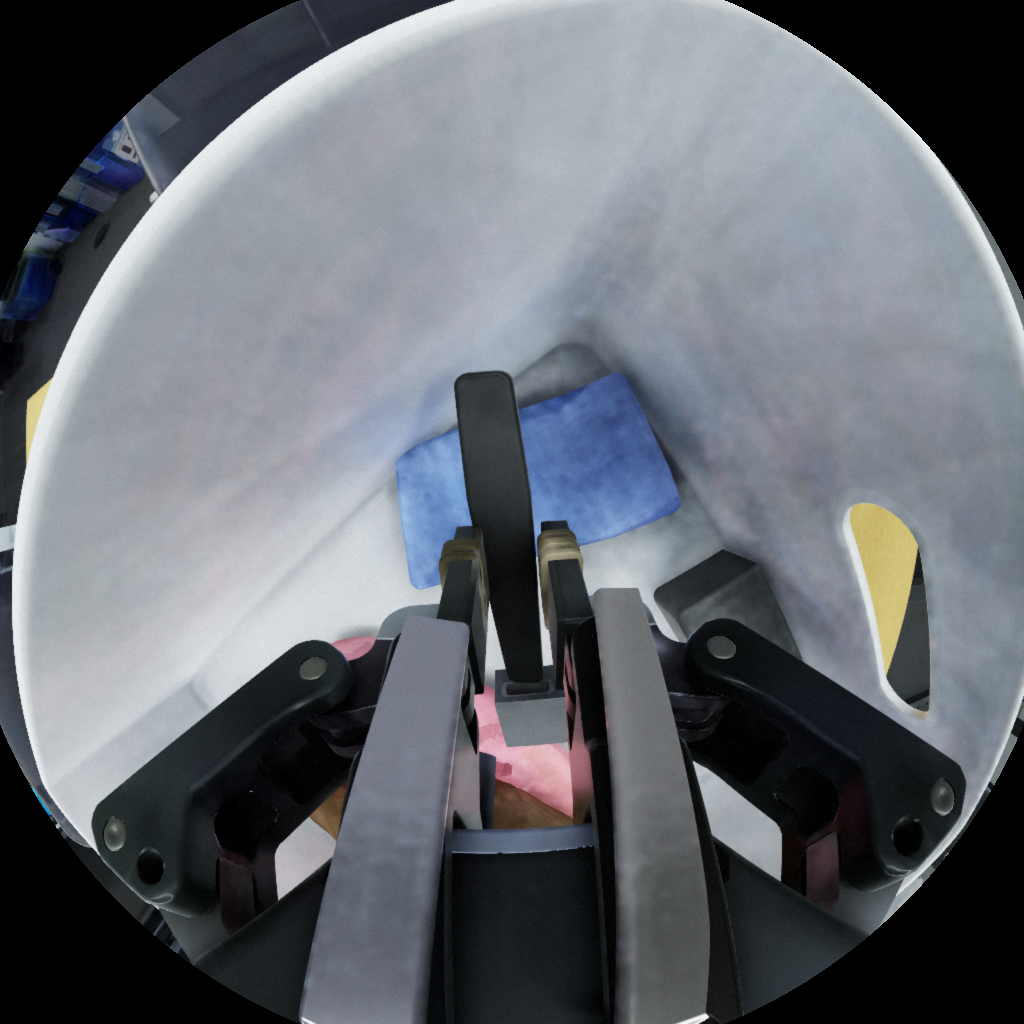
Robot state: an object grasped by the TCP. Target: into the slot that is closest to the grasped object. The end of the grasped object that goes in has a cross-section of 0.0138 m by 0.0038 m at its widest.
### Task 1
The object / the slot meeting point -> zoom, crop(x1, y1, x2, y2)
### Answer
crop(440, 570, 590, 720)
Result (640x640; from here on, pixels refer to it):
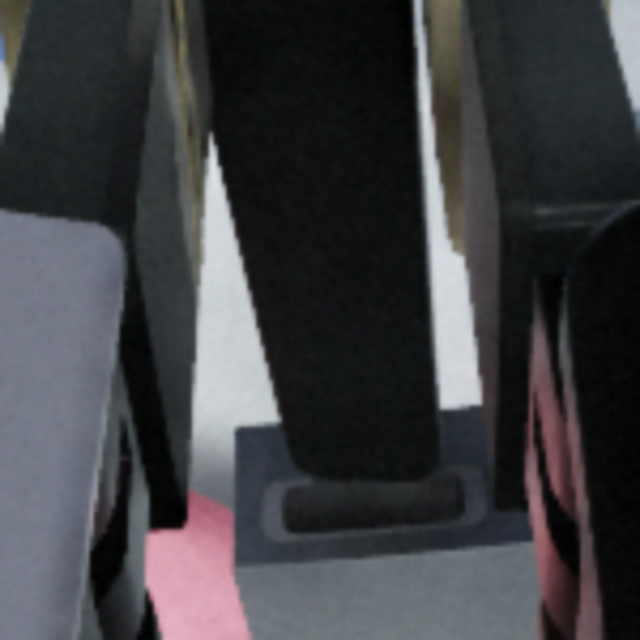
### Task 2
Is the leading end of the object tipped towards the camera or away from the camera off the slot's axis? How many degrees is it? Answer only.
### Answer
away, 1.0 deg
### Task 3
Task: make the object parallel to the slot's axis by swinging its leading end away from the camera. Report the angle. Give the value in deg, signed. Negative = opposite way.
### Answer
-1.0
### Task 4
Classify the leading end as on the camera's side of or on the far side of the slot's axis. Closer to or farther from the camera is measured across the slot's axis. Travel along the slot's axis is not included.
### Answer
far side
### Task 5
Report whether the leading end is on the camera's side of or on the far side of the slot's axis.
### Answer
far side
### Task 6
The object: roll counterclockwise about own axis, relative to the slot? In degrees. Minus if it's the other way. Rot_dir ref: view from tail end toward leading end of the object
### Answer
-7.2
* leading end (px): [370, 468]
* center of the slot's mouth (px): [373, 503]
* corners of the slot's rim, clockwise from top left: [282, 486], [461, 471], [466, 520], [283, 535]
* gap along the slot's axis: 2 mm
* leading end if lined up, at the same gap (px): [371, 492]
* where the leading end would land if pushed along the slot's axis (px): [371, 480]
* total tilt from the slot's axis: 1.0 deg
